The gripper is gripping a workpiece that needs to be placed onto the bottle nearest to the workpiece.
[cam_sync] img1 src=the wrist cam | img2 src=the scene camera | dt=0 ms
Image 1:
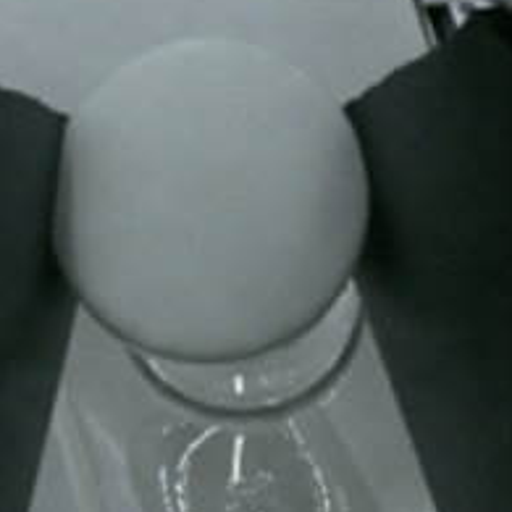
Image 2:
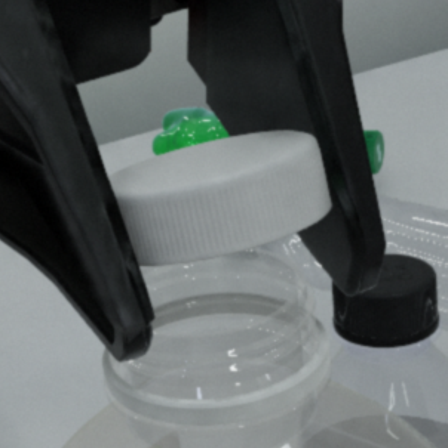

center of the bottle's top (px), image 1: [236, 237]
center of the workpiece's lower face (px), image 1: [208, 204]
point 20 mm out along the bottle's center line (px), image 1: [233, 167]
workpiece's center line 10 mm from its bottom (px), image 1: [207, 181]
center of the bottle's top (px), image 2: [204, 287]
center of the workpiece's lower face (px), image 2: [216, 228]
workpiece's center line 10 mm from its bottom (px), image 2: [203, 174]
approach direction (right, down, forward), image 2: [0.21, 0.88, 0.43]
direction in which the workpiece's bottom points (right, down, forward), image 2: [0.27, 0.93, 0.24]
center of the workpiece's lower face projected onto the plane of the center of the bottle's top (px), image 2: [222, 282]
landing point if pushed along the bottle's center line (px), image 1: [212, 238]
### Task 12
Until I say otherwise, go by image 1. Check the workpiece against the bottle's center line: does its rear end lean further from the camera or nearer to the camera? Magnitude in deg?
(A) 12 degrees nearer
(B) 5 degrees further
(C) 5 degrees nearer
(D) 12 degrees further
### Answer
A
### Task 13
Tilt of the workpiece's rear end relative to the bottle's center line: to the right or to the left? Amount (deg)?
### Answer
right, 1 degree
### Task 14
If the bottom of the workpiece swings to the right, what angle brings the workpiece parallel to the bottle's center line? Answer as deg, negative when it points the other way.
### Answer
1
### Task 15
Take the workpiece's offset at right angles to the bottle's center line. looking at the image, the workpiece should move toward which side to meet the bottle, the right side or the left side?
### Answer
the right side
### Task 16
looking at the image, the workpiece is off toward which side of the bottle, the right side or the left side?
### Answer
the left side
